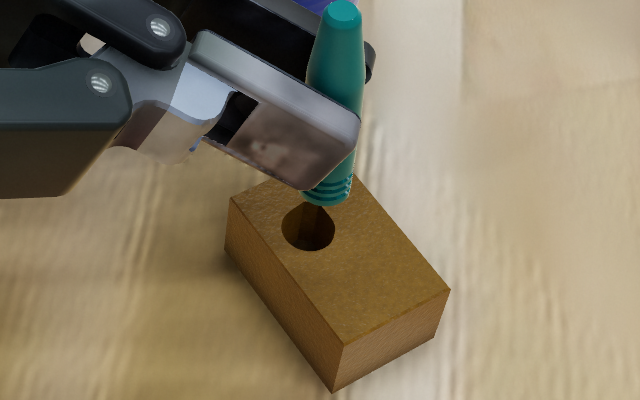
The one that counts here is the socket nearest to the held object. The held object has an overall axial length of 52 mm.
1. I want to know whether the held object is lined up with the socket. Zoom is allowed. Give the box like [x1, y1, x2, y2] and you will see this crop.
[120, 50, 450, 380]
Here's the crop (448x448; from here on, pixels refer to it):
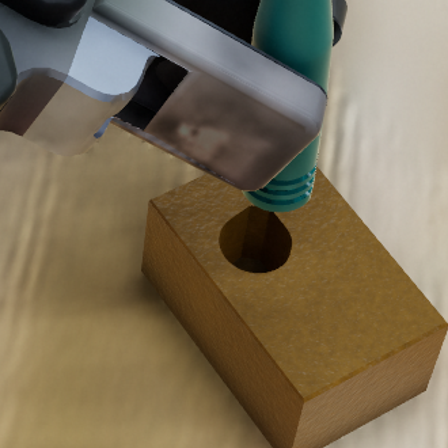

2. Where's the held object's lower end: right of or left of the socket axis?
Right

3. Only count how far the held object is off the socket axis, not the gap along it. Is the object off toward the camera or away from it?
toward

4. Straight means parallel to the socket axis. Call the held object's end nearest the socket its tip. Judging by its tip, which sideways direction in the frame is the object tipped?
Right
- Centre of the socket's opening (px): (256, 238)
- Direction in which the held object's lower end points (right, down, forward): [-0.06, 0.61, 0.79]
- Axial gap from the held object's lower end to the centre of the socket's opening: 26 mm
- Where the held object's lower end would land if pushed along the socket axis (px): (259, 274)
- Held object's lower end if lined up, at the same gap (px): (274, 144)
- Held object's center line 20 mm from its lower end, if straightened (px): (294, 99)
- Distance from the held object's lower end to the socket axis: 7 mm
